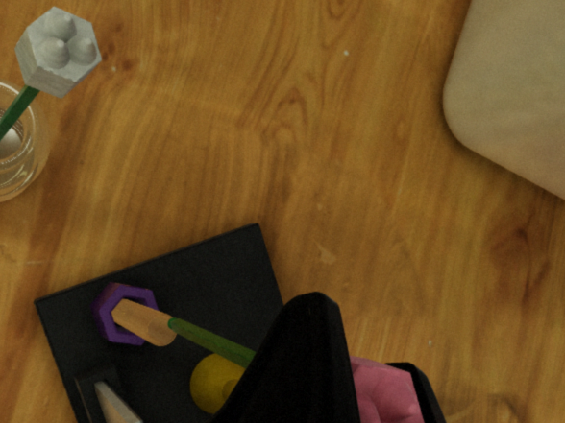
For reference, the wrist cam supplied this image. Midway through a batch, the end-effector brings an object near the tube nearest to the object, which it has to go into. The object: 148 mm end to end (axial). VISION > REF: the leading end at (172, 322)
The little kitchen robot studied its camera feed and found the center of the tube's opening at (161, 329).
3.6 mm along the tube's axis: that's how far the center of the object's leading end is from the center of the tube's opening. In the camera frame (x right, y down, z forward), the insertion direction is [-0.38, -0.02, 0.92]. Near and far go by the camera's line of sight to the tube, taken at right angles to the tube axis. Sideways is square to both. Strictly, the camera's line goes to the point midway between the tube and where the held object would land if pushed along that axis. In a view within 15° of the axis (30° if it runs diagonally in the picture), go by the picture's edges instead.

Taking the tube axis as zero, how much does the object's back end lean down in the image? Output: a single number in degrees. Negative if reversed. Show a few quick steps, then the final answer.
Leading end at (172, 322)
50 mm back along its center line: (215, 343)
If it were straight, that would be at (216, 340)
The difference has a component of 3.0 px down in the image
At about 3.27 px/mm, that's 3.0 / 3.27 = 0.9 mm
Its back end leans asin(0.9 / 50) = 1° that way, so its leading end points up in the image
So: +1
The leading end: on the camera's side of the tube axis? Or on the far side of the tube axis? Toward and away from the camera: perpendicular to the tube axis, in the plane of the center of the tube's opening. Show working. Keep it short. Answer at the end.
Leading end at (172, 322), tube at (161, 329)
Gap along the axis ≈ 3.6 mm
Pushed straight in, it lands at (169, 321)
Its miss has a component of 4.0 px away from the camera
Scale that way ≈ 2.52 px/mm
Offset = 4.0 / 2.52 = 1.6 mm
So: Far side
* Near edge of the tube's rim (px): (149, 324)
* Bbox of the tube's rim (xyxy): [147, 315, 175, 343]
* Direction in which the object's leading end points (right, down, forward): [-0.37, -0.04, 0.93]
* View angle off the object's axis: 17 degrees
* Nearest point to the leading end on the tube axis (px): (164, 330)
